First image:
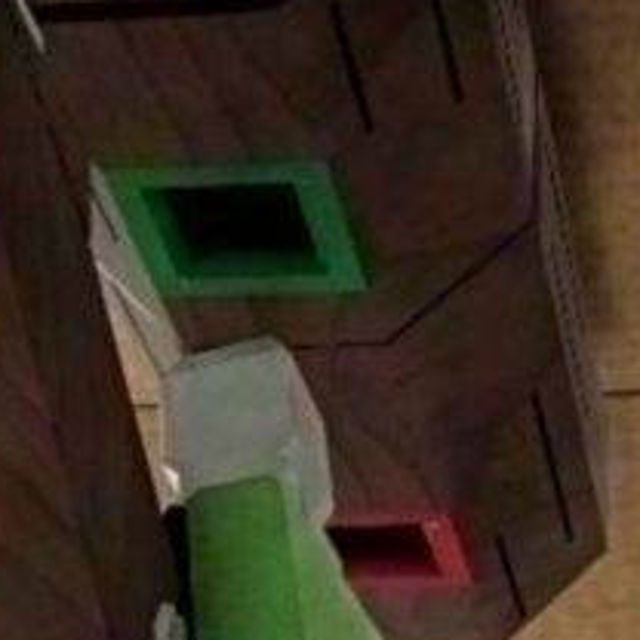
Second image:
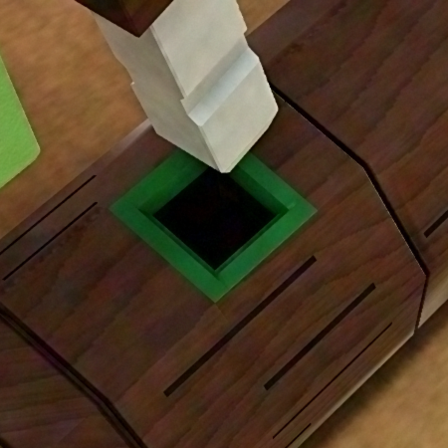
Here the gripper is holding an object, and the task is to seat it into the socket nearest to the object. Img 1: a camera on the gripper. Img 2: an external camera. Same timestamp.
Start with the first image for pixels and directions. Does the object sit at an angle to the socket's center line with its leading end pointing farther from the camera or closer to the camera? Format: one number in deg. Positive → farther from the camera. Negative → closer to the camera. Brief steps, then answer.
If it were straight, the object would be seen about 60° from end-on
It's seen about 50° from end-on
Its rear end leans 60 - 50 = 10° closer to the camera, so its leading end points farther from the camera
=> 10
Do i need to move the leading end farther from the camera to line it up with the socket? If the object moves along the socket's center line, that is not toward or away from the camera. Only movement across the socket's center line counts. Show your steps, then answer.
The first image: leading end at (240, 373), socket at (236, 232)
The second image: leading end at (224, 136), socket at (213, 209)
Let g be the gap along the axis, d the offset away from the first image's camera, and s the offset to the right in the first image
s ≈ 2.1 mm
In the first image it looks 13.0 mm out along the axis: 0.83 g + 0.56 d = 13.0
In the second image it looks 2.2 mm across the axis (right is positive): 0.91 d - 0.41 s = 2.2
Solving: g = 13.4 mm, d = 3.4 mm
=> No
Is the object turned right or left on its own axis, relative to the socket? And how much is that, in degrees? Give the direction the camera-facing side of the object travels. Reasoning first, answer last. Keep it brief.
Across its leading end, its midline runs from (187, 386) to (293, 360)
Matched to the socket, that would run from (186, 383) to (294, 363)
So it's rolled about 5° left
=> Left, 5°
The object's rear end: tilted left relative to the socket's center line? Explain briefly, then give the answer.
Leading end at (240, 373)
10 mm back along its center line: (247, 458)
If it were straight, that would be at (227, 468)
The difference has a component of 18.1 px right
At about 11.43 px/mm, that's 18.1 / 11.43 = 1.6 mm
Its rear end leans asin(1.6 / 10) = 9° that way, so its leading end points left
=> No
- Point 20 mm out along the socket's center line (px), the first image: (210, 415)
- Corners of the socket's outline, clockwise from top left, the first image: (145, 191), (295, 185), (325, 270), (182, 274)
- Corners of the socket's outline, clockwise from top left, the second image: (142, 208), (212, 149), (283, 211), (214, 272)
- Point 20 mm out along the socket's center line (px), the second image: (207, 129)
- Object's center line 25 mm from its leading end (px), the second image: (165, 8)
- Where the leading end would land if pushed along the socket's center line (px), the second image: (227, 189)
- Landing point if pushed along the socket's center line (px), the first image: (256, 254)
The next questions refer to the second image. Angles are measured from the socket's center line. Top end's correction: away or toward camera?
toward
